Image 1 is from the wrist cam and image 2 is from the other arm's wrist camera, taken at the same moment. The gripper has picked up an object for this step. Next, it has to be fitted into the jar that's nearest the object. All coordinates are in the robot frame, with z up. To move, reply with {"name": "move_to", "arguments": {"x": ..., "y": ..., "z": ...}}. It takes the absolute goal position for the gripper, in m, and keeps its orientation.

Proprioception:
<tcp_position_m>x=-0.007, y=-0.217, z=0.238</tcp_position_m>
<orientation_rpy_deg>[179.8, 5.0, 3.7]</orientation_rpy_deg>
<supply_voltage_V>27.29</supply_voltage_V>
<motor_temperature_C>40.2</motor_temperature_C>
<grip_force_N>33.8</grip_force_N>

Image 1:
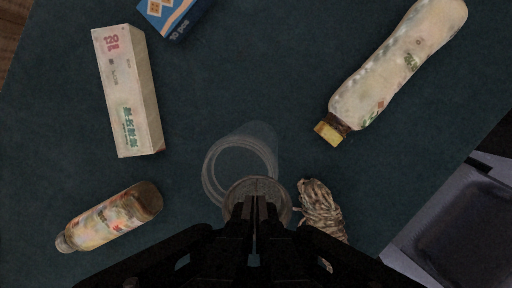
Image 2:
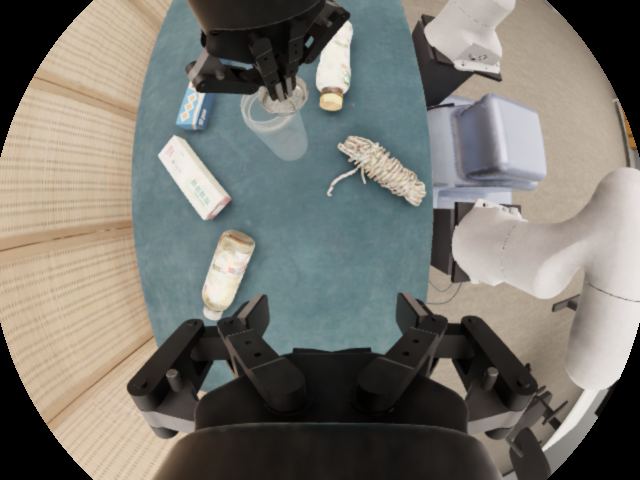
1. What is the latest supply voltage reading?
27.29 V
